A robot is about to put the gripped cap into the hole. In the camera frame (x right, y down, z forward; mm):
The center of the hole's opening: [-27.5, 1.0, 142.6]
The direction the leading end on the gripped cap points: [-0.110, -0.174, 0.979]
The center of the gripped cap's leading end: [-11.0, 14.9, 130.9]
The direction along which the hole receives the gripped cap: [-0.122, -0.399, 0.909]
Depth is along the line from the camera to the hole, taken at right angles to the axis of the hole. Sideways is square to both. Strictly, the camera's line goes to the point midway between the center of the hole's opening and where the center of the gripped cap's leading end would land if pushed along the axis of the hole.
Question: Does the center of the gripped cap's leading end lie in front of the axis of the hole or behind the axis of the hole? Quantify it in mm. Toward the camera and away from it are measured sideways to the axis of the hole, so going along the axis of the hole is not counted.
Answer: Behind, 7.0 mm
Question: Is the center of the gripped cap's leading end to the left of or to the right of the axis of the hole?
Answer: Right
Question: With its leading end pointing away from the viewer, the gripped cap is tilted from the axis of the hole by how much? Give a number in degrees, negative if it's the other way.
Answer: 13
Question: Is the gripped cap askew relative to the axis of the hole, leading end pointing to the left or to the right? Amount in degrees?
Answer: Right, 1 degree
